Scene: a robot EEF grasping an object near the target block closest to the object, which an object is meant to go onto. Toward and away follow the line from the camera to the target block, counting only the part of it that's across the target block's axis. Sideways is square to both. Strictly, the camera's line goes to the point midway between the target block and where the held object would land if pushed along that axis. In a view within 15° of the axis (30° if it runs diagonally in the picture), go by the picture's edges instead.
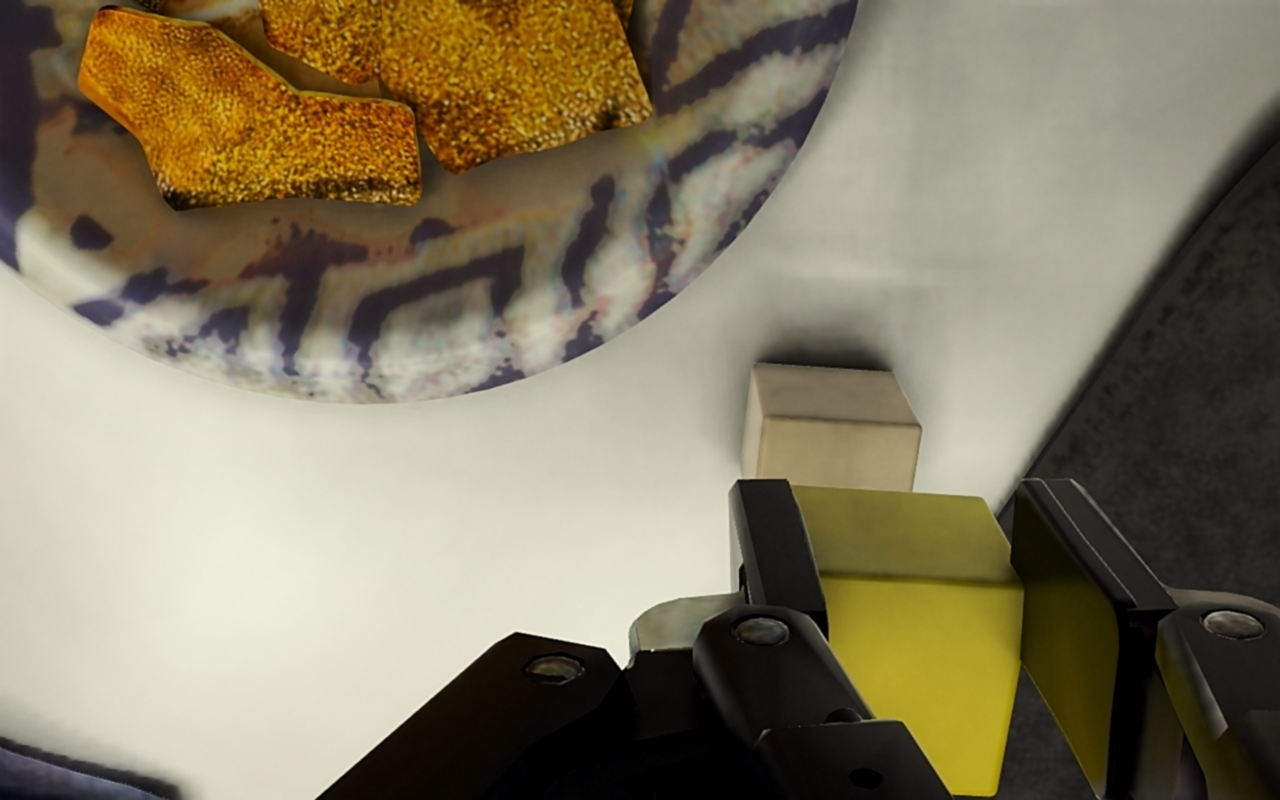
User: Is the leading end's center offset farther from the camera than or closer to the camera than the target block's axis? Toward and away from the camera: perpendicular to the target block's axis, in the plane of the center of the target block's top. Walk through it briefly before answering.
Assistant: Leading end at (863, 585), target block at (835, 481)
Gap along the axis ≈ 42.8 mm
Pushed straight on, it lands at (817, 468)
Its miss has a component of 18.8 px closer to the camera
Scale that way ≈ 5.47 px/mm
Offset = 18.8 / 5.47 = 3.4 mm
Final answer: closer

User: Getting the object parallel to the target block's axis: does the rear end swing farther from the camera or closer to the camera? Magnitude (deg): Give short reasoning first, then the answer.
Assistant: If it were straight, the object would be seen about 29° from end-on
It's seen about 28° from end-on
Its rear end leans 29 - 28 = 1° closer to the camera, so its leading end points farther from the camera
Final answer: farther, 1°

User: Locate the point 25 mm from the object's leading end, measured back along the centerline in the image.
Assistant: (898, 674)

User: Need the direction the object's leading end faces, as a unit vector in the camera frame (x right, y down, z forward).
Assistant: [-0.02, -0.31, 0.95]

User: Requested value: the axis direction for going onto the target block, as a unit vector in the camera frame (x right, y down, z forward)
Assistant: [-0.03, -0.33, 0.94]

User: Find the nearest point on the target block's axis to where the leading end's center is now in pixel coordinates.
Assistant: (884, 600)
